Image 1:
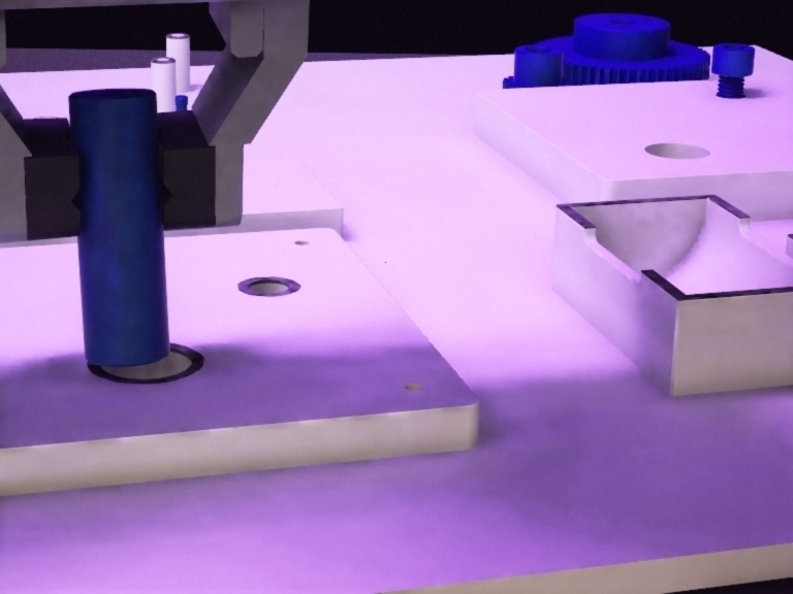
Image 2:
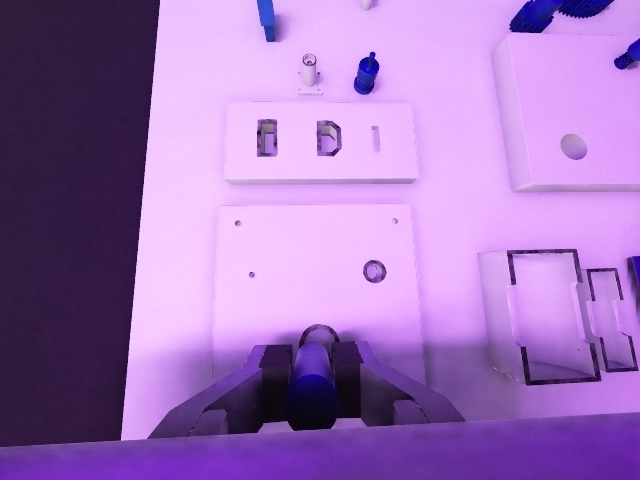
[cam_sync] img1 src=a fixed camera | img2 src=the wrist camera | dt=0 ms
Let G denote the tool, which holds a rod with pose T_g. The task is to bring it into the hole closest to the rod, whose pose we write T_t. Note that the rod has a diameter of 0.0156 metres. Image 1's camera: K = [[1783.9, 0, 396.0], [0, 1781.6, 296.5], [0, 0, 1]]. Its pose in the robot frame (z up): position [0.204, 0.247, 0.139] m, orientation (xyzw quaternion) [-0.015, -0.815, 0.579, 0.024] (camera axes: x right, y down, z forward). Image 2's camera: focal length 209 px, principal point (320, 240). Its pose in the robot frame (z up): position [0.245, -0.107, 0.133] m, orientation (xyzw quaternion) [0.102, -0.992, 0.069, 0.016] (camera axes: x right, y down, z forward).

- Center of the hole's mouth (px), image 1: (146, 362)
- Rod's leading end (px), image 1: (127, 357)
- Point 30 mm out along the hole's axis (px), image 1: (142, 209)
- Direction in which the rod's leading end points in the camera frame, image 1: [0.02, 0.98, 0.21]
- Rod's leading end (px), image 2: (312, 357)
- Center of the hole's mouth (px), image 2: (319, 345)
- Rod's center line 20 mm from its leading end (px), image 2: (312, 371)
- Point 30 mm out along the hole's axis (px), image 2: (323, 374)
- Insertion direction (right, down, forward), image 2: [-0.05, 0.13, 0.99]
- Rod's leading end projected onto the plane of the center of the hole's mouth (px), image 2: (312, 355)
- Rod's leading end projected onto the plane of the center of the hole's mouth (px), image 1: (128, 372)
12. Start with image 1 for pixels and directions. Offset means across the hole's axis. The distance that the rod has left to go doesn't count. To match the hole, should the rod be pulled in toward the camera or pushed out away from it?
Pushed out
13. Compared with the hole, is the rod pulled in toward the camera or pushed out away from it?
Pulled in
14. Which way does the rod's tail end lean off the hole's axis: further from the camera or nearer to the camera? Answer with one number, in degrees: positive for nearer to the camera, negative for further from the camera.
-7.3
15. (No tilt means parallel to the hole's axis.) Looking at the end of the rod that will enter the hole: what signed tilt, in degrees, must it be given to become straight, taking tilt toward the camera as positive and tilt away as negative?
-7.3°
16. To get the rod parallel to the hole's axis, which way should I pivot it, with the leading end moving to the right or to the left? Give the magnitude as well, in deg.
1.6 degrees left
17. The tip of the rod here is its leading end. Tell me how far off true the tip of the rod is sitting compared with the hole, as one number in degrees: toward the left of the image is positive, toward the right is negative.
-1.6°
